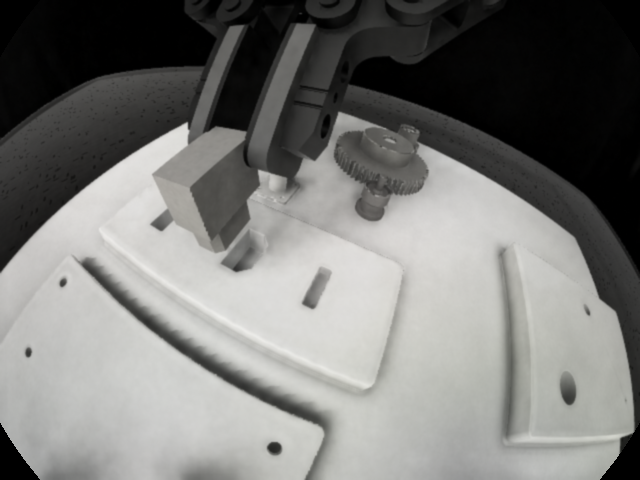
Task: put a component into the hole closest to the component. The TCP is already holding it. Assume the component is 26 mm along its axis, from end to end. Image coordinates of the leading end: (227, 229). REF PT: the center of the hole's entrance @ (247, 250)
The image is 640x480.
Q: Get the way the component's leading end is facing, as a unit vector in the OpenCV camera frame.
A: [-0.05, 0.61, 0.79]

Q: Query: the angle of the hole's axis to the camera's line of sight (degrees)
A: 38.2

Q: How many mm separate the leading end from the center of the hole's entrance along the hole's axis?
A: 16.7 mm

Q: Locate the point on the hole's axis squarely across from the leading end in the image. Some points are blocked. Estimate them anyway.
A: (246, 215)

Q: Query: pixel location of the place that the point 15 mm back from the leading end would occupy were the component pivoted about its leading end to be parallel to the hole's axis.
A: (223, 187)

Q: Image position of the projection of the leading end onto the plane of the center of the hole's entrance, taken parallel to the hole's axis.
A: (231, 263)

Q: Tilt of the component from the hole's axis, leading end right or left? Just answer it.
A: right

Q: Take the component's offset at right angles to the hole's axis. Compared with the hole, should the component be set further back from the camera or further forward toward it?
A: Further back

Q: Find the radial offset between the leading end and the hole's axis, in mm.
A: 7.6
